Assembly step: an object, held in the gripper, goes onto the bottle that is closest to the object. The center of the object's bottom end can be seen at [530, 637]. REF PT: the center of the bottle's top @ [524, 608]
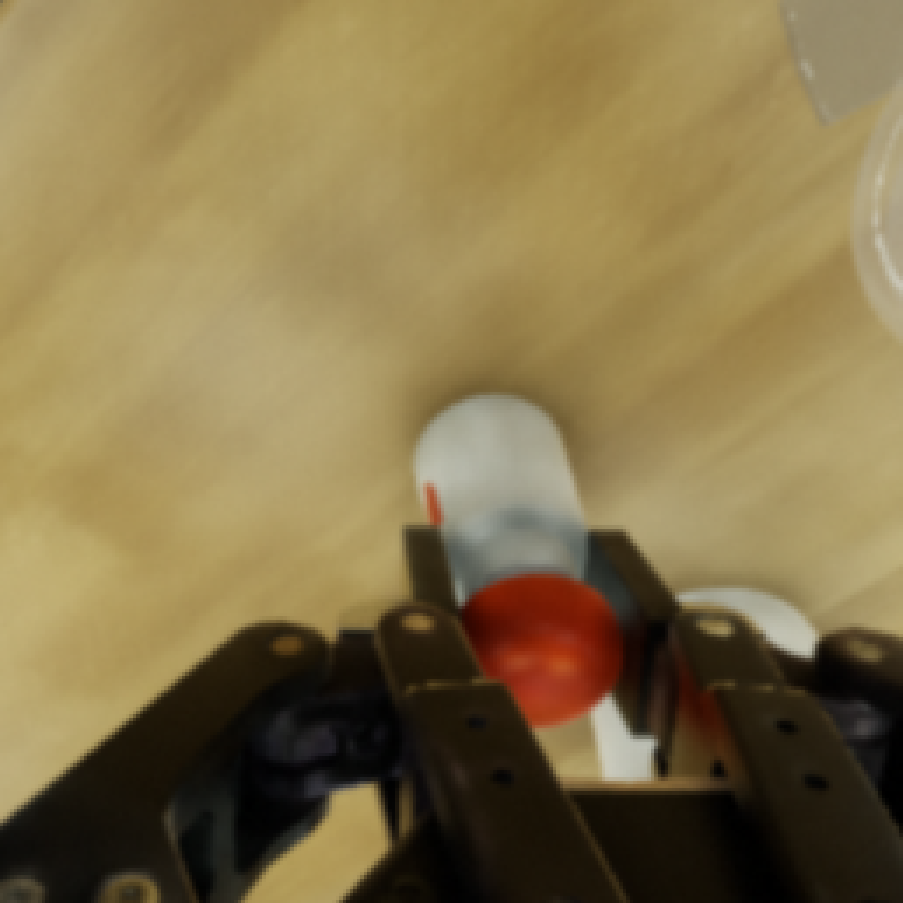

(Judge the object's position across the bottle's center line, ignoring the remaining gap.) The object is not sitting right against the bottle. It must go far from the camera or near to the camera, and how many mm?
Far from the camera, by 3.2 mm.
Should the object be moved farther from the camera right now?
Yes
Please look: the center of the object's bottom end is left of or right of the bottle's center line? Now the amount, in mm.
0.3 mm left
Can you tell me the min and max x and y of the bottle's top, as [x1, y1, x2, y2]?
[465, 563, 584, 650]
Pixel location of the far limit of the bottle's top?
[535, 649]
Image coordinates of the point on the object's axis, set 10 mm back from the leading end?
[540, 682]
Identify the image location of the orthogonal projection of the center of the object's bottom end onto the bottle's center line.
[535, 650]
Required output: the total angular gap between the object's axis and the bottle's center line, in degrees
0.8
